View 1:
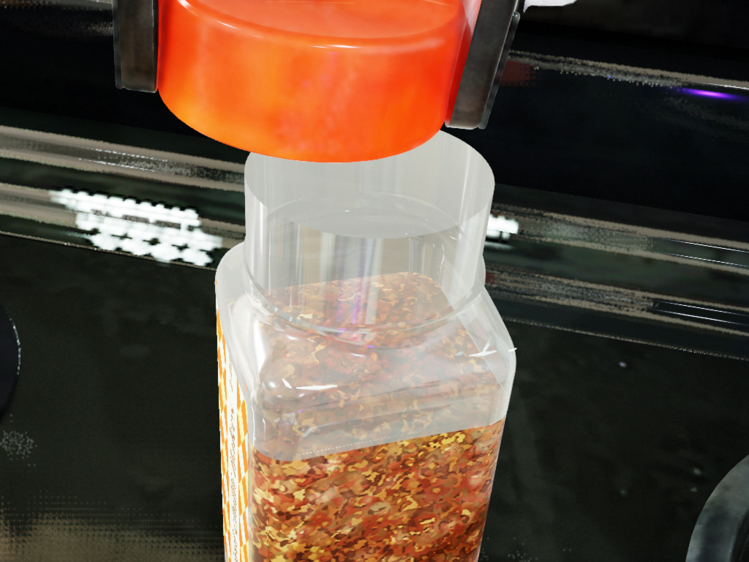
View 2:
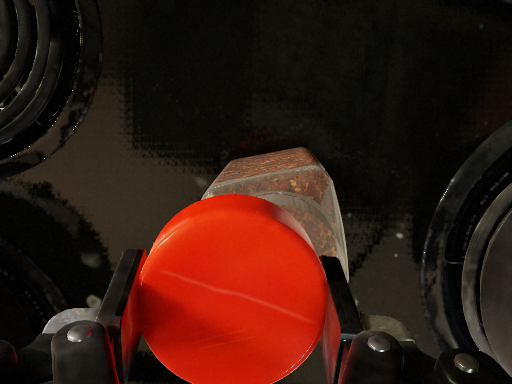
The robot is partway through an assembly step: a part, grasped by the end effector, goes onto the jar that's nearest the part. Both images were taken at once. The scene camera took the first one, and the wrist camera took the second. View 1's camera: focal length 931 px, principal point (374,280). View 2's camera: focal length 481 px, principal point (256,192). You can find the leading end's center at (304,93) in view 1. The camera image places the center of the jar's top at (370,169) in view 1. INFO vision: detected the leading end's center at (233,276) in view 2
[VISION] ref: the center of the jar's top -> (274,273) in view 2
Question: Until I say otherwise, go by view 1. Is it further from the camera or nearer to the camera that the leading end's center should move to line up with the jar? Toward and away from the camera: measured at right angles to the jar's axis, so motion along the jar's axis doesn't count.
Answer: Nearer
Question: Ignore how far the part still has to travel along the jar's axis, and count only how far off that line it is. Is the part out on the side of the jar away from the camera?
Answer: Yes
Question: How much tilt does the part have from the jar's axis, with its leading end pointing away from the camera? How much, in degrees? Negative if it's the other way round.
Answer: 1
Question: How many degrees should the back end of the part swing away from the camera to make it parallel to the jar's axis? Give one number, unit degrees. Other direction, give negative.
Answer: 1
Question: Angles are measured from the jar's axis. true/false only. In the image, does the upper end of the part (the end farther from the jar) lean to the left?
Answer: false
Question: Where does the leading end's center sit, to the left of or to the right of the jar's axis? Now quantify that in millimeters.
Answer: Left, 14 mm
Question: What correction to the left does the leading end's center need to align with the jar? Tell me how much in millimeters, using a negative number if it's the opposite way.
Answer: -14
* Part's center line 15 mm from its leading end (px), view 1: (312,18)
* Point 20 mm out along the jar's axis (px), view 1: (377,76)
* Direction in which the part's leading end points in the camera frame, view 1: [-0.15, 0.80, 0.58]
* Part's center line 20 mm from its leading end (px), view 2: (232,302)
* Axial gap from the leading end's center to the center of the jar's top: 14 mm
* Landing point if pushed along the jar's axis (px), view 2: (236,262)
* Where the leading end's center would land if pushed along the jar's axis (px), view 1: (302,159)
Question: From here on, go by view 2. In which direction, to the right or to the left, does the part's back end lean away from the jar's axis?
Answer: Right
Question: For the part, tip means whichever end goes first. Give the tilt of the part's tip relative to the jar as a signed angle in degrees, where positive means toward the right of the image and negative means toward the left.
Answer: -5°
